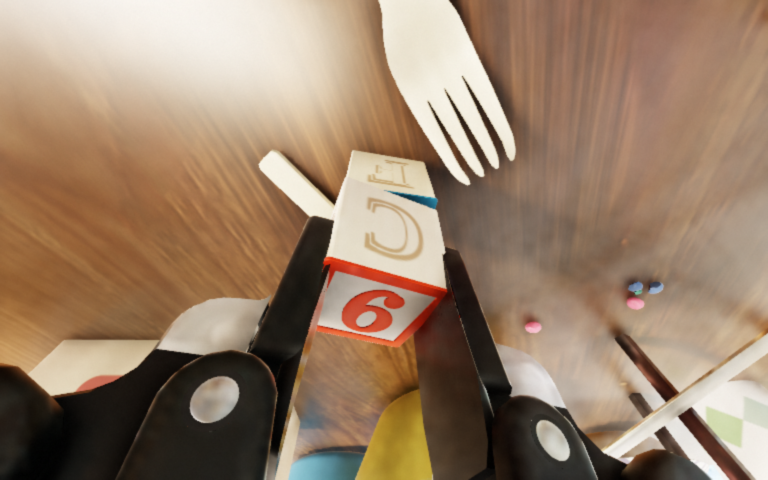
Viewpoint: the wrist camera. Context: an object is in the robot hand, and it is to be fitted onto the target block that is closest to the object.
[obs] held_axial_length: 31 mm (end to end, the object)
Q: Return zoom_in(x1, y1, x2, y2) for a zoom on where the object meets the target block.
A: zoom_in(250, 90, 490, 330)
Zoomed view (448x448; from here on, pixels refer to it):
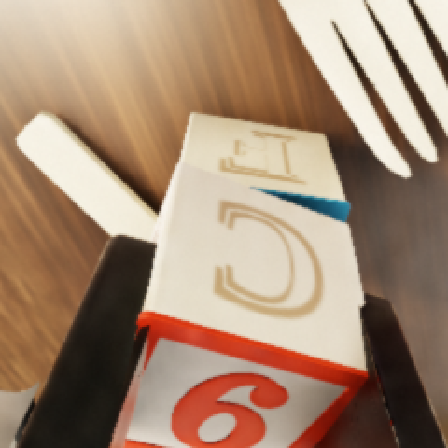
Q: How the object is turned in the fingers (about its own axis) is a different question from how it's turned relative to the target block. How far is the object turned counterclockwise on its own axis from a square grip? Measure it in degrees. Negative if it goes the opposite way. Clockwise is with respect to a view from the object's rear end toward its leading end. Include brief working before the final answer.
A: Across its leading end, its midline runs from (152, 231) to (308, 283)
Square in the fingers, that would run from (150, 237) to (311, 278)
So it's rolled about 6° clockwise
Answer: -6
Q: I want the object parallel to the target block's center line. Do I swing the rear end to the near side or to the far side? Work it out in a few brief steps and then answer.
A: Leading end at (233, 258)
30 mm back along its center line: (218, 412)
If it were straight, that would be at (228, 394)
The difference has a component of 19.1 px to the far side
At about 5.26 px/mm, that's 19.1 / 5.26 = 3.6 mm
Its rear end leans asin(3.6 / 30) = 7° that way, so its leading end points to the near side
Answer: near side
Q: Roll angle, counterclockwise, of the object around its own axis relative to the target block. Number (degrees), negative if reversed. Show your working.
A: Across its leading end, its midline runs from (152, 231) to (308, 283)
Matched to the target block, that would run from (149, 245) to (314, 271)
So it's rolled about 13° clockwise
Answer: -13
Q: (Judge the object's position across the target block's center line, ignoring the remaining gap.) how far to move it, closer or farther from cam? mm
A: farther, 2.2 mm
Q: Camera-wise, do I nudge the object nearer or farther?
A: farther
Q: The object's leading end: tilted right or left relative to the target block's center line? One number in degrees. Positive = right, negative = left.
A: 2
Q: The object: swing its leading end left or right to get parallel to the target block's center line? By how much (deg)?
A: left, 2 degrees
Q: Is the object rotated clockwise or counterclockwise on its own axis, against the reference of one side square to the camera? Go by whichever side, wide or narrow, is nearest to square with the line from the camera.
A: clockwise
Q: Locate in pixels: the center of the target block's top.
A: (249, 261)
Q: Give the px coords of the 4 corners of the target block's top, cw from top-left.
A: (173, 176), (352, 204), (311, 330), (161, 311)
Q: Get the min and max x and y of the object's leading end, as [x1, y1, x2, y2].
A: [131, 158, 350, 333]
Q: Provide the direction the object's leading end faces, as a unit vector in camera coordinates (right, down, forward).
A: [0.04, -0.69, 0.73]
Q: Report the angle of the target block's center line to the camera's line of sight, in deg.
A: 34 degrees
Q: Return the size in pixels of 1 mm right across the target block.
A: 5.6
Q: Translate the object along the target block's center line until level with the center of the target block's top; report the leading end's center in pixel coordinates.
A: (233, 251)
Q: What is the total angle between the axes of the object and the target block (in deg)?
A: 7 degrees
